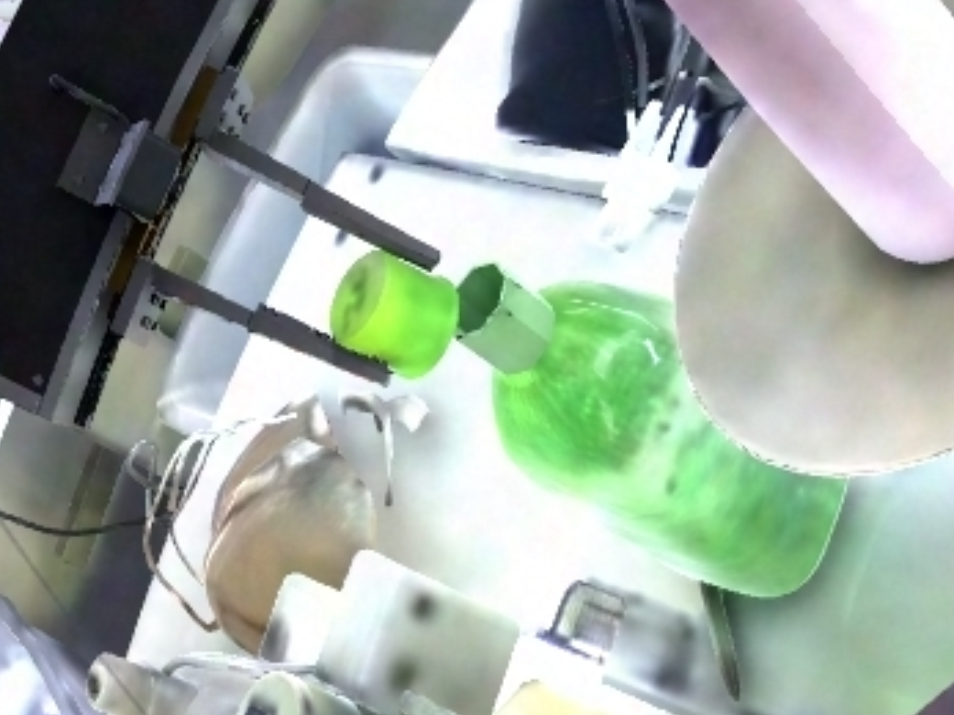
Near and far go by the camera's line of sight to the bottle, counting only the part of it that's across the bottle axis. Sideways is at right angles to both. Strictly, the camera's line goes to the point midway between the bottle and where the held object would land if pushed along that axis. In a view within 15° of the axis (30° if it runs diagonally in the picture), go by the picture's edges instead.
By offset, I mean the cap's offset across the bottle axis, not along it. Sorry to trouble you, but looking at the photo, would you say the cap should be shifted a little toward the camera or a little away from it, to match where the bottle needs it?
toward
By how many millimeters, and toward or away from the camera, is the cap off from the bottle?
11.5 mm away from the camera.
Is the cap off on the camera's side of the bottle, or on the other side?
the other side
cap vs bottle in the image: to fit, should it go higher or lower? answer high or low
high
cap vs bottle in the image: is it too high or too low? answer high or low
low
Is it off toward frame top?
No
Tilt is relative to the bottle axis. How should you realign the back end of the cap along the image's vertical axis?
Tilt it up
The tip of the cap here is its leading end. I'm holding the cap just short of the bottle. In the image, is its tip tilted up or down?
Up
